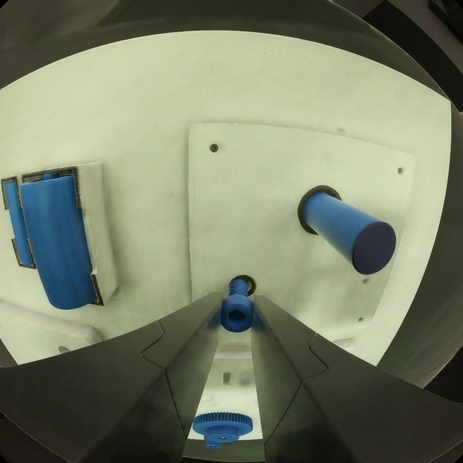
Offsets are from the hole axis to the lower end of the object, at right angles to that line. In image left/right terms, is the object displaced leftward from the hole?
Yes
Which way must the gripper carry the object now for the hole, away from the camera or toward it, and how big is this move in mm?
Away from the camera, 1.0 mm.
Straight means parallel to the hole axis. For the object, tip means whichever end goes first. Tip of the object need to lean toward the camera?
Yes
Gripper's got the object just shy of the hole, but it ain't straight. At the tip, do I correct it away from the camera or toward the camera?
Toward
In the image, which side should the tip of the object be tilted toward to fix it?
Left
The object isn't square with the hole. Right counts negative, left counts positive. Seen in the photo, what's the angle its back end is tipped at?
4°
